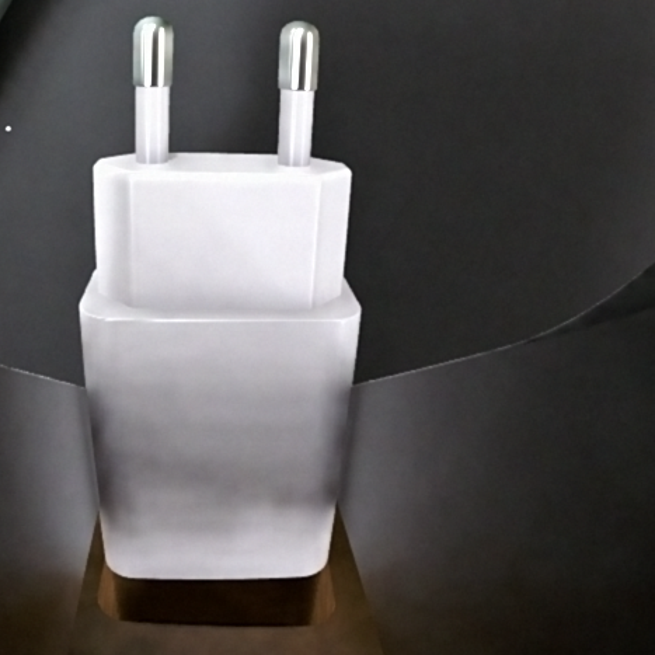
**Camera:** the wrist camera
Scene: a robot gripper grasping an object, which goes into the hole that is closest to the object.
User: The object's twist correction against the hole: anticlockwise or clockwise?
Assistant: The twist correction is clockwise.

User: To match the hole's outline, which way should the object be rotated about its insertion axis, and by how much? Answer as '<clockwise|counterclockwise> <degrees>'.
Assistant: clockwise 2.1

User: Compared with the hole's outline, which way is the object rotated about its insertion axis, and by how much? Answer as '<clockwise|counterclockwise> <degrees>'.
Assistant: counterclockwise 2.1

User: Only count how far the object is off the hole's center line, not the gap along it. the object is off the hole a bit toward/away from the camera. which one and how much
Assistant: away, 6.4 mm

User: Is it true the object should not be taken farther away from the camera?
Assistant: Yes
